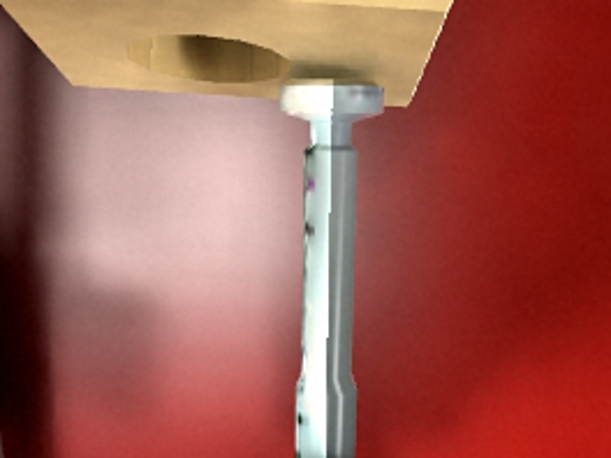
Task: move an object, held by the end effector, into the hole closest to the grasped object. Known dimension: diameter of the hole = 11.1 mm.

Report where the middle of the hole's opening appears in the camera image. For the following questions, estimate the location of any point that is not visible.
(208, 60)

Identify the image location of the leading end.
(332, 79)

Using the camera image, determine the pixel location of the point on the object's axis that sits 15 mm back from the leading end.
(324, 304)

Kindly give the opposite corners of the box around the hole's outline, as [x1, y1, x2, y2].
[124, 34, 289, 82]

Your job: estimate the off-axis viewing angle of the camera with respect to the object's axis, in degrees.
88.3

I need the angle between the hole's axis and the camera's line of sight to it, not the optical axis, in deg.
75.5

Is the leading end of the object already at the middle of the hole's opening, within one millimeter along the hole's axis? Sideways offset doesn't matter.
Yes

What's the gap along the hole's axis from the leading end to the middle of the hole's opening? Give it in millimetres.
0.7 mm

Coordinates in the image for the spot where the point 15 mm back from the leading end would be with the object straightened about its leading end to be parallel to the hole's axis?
(319, 306)

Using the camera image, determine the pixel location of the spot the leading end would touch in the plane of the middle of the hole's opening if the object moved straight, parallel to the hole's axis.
(332, 69)

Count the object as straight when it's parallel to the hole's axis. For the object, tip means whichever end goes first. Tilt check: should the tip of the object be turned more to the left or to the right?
right

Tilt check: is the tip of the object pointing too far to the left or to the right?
left

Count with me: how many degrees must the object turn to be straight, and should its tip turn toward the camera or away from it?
12.3 degrees, away from the camera.

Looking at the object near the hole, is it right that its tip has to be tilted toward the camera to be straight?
No

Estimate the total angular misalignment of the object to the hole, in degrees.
12.5
